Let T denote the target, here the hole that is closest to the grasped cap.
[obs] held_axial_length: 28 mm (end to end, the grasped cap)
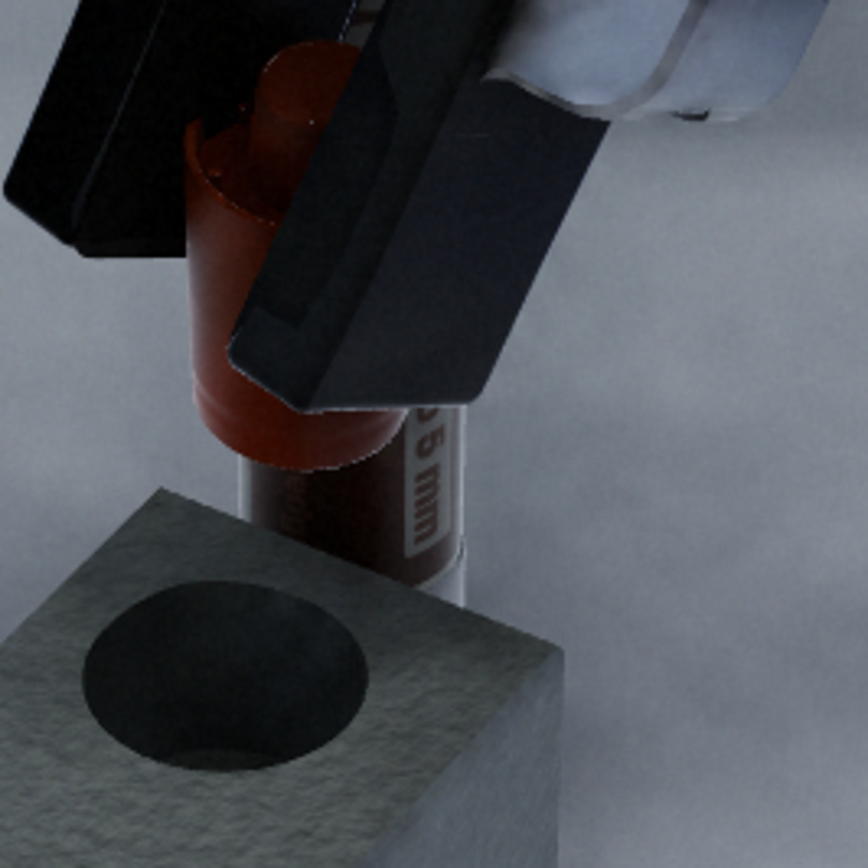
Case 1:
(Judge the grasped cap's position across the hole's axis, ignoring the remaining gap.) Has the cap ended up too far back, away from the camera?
No
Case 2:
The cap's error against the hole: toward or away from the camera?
Toward
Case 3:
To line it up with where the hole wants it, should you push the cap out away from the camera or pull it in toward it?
Push out
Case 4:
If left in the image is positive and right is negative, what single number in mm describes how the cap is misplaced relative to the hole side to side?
-5.6 mm
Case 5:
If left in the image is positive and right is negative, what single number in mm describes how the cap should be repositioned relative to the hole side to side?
+5.6 mm
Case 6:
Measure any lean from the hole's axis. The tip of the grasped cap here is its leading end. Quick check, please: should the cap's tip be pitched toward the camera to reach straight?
Yes
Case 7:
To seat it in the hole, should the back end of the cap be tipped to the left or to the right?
left
